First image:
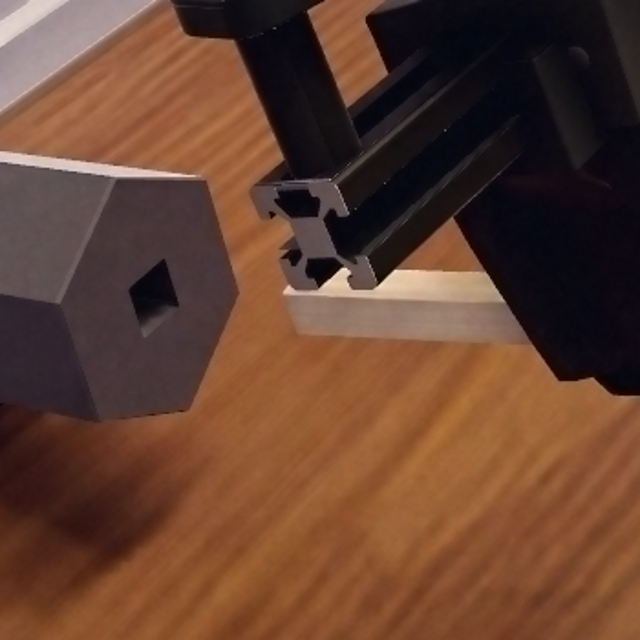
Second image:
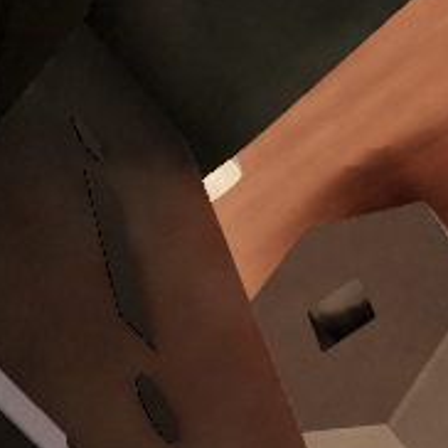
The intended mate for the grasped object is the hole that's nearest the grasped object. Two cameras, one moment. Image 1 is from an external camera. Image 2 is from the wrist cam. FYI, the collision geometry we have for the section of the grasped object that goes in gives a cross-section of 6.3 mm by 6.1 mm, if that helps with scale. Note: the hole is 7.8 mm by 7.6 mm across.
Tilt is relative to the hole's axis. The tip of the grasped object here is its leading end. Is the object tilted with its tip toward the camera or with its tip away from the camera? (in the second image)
It's tilted 8° with its tip away from the camera.
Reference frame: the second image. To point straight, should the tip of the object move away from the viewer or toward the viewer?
toward
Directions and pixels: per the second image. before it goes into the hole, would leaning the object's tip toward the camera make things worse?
no
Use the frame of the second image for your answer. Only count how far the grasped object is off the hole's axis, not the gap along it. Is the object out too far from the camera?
No
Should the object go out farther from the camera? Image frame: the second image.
Yes
